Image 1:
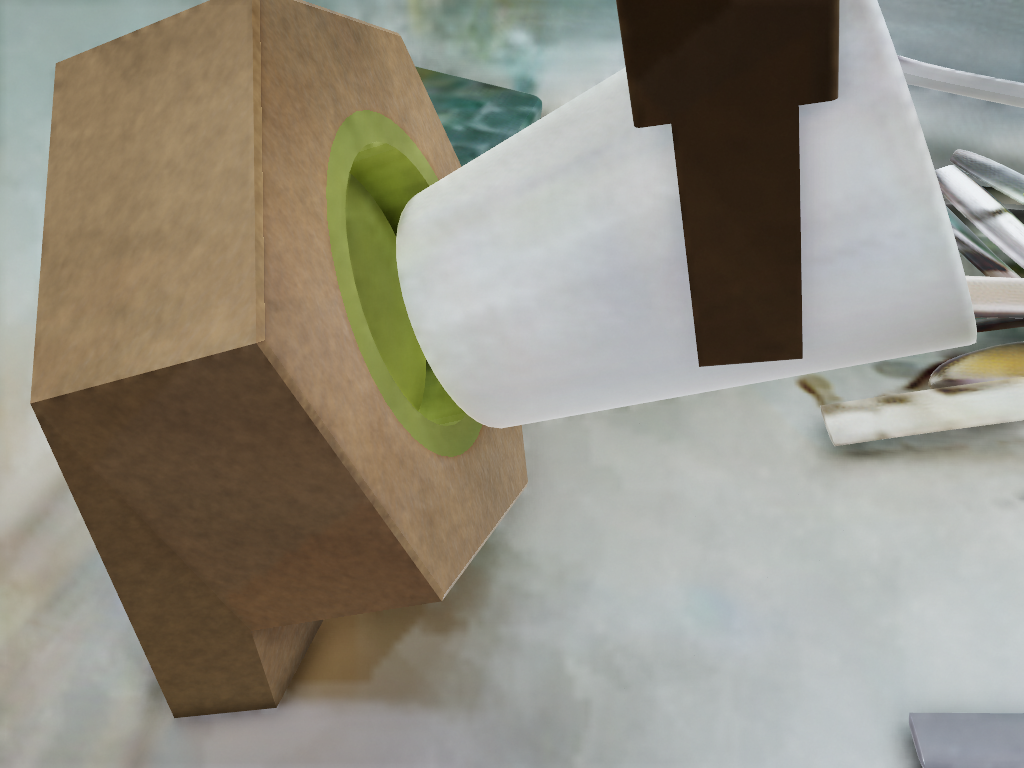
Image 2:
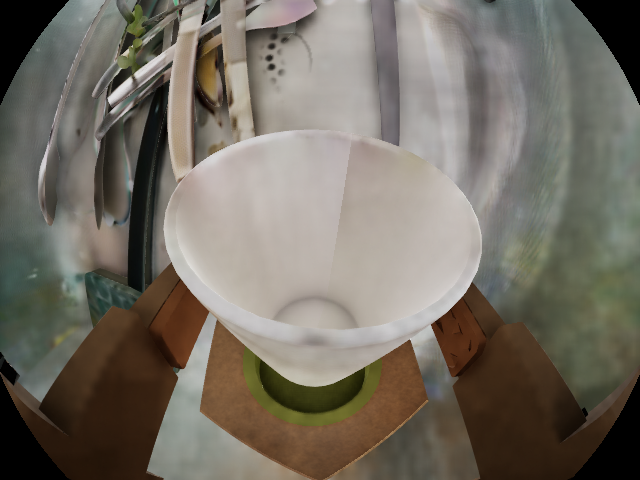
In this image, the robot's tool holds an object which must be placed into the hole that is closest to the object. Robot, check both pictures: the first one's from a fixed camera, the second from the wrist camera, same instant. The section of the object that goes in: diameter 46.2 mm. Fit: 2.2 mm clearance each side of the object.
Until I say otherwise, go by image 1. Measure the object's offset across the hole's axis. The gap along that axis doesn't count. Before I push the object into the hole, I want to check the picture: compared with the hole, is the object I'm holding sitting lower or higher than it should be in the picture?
lower
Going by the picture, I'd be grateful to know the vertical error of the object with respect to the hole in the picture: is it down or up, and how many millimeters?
Down, 7 mm
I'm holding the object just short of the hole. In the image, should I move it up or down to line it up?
up
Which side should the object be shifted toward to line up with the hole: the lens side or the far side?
the lens side
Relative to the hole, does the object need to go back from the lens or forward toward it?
Forward toward the lens, 3 mm.
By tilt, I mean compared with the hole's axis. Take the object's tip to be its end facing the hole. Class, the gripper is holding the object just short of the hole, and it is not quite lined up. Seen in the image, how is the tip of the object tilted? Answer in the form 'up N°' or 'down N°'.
down 5.5°
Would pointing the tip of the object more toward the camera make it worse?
No
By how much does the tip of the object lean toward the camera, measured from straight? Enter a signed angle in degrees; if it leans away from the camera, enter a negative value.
-4.8°
